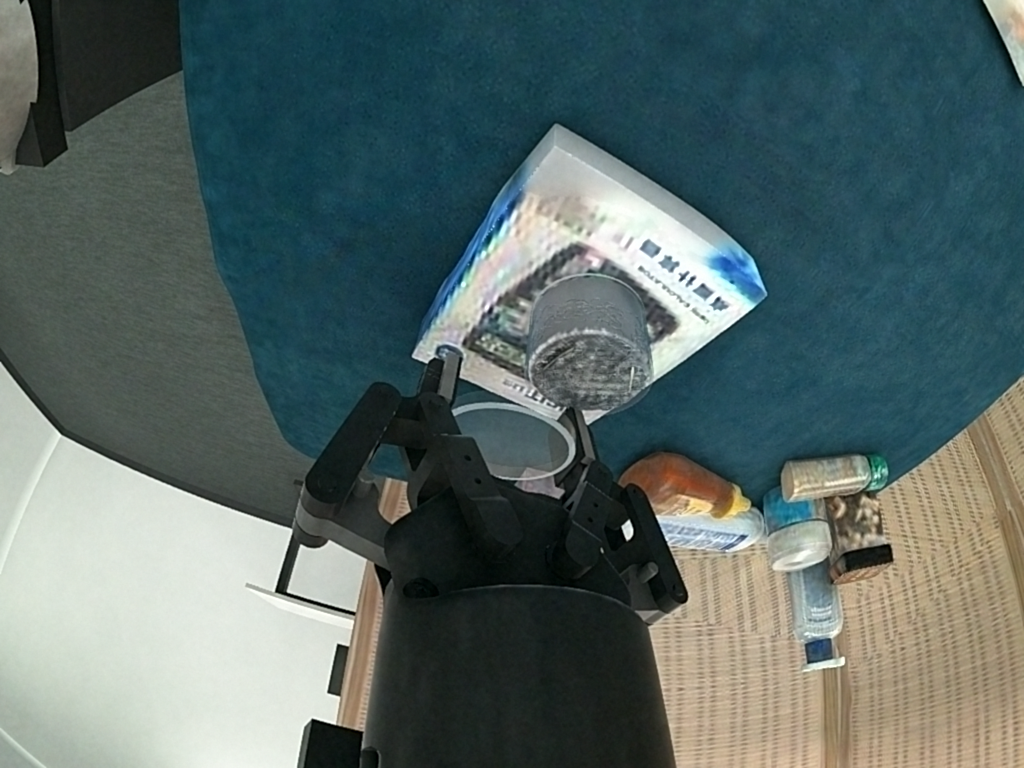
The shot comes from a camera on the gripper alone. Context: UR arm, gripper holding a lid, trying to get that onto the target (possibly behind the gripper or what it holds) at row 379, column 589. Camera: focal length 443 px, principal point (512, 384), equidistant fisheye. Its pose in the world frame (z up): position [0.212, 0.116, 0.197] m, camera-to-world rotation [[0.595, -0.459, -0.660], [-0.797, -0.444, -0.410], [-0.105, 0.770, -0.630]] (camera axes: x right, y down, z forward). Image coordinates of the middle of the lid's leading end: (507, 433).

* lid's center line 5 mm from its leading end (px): (505, 443)
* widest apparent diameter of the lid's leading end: 137 px
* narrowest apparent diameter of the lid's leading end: 75 px
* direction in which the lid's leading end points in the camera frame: [0.14, -0.76, 0.63]
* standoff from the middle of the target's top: 23.5 mm
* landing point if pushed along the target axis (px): (512, 391)
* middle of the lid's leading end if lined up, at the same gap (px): (589, 423)
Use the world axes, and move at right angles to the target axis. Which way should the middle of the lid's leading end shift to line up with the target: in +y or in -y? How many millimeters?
-y, 19.6 mm
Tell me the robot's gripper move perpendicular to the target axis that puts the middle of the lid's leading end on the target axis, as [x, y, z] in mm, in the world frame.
[30.3, -19.6, 0.0]
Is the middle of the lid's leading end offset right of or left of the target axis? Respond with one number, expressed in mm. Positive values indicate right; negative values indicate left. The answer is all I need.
-34.1
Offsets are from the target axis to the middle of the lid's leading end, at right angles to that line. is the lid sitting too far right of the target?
no
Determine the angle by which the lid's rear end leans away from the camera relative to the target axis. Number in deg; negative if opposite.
-1
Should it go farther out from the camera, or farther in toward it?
Farther in toward the camera, 11.7 mm.
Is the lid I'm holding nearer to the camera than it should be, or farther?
It's farther than it should be.
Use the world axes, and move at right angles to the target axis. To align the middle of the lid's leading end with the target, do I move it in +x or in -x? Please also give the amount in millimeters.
+x, 30.3 mm
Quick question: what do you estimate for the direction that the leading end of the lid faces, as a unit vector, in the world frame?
[0.01, -0.03, -1.00]
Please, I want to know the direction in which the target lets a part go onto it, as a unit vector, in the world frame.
[0.00, 0.00, -1.00]
